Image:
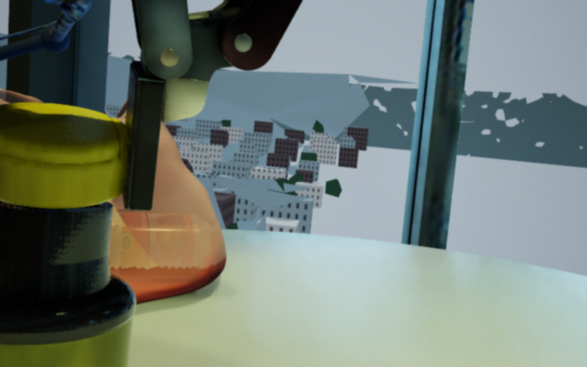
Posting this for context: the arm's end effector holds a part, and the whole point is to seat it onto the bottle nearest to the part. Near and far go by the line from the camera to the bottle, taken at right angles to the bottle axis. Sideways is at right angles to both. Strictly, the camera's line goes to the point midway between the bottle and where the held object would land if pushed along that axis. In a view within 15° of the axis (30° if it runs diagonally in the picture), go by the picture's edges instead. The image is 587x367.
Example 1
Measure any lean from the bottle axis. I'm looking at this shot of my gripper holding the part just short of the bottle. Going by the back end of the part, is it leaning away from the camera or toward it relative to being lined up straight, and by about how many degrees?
Toward the camera, 17°
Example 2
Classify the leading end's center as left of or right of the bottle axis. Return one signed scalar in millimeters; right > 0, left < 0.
0.0
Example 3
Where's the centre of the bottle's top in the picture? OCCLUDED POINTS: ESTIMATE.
(51, 201)
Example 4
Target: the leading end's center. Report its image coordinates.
(52, 177)
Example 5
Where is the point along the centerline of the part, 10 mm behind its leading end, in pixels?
(54, 143)
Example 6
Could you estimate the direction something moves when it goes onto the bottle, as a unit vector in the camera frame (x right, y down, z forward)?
[-0.10, 0.99, 0.09]
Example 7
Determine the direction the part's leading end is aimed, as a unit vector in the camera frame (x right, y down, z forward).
[-0.21, 0.92, 0.34]
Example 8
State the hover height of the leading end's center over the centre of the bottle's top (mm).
6.8
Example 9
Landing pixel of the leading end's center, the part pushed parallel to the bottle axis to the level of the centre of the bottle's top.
(51, 201)
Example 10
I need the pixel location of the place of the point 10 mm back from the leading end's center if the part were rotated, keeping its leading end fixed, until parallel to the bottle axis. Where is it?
(54, 141)
